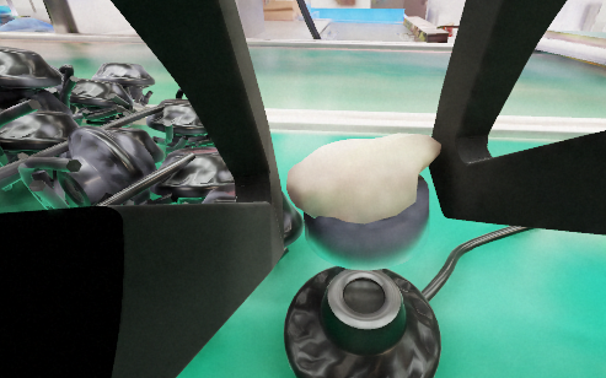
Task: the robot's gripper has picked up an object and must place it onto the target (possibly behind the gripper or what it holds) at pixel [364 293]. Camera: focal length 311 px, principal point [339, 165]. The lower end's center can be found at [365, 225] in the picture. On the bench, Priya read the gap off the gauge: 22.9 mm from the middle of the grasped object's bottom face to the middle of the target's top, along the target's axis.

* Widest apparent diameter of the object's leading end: 125 px
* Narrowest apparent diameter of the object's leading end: 77 px
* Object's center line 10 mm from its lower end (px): [364, 182]
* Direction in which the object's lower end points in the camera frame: [0.07, 0.90, 0.44]
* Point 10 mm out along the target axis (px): [366, 263]
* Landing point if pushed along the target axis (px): [360, 299]
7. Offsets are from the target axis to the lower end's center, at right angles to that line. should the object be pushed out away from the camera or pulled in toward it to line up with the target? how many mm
pushed out away from the camera, 1.9 mm
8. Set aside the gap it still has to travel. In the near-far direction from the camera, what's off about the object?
It's too near the camera.
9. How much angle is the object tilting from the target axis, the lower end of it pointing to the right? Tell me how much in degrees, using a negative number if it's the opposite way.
6
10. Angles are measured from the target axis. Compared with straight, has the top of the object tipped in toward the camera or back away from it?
It has tipped 3 degrees back away from the camera.
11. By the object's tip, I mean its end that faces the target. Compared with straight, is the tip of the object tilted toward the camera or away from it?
The tip is tilted 3° toward the camera.
